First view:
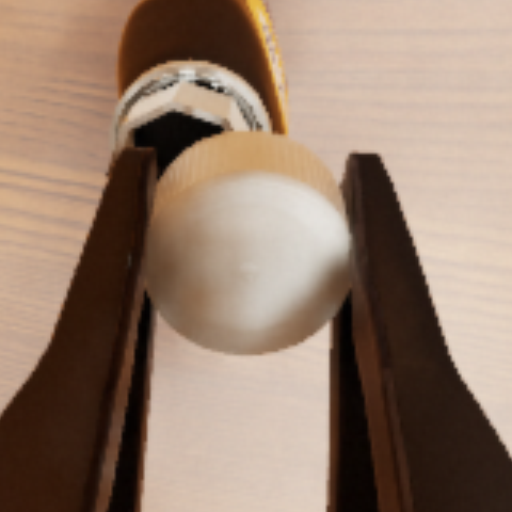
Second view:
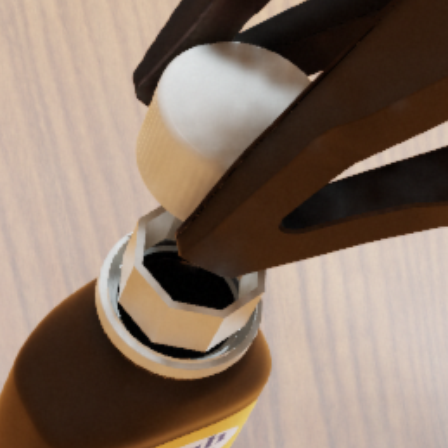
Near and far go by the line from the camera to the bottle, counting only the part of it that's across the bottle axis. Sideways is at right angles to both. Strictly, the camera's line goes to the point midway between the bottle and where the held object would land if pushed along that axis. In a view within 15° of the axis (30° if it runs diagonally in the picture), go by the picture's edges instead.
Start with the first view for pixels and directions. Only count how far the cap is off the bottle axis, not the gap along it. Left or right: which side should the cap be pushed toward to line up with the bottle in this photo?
left

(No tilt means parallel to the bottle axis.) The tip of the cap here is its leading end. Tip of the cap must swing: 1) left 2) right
2

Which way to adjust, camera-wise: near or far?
Near.

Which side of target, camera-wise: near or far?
Far.

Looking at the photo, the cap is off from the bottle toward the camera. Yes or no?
No
